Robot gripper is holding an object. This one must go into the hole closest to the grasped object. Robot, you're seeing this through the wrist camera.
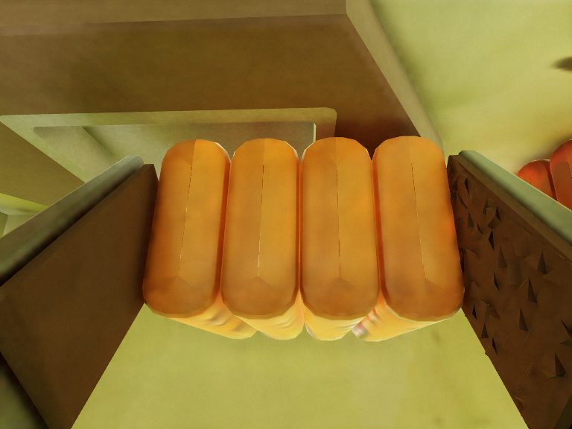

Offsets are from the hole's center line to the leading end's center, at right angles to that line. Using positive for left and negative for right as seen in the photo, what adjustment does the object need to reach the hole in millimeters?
+30.1 mm
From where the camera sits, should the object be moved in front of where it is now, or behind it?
behind
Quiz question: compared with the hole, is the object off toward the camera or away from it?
Toward it
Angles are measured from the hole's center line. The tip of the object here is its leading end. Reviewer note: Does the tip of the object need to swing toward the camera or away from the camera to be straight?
The tip needs to swing 3° toward the camera.
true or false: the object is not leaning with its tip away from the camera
false
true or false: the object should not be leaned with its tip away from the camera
true
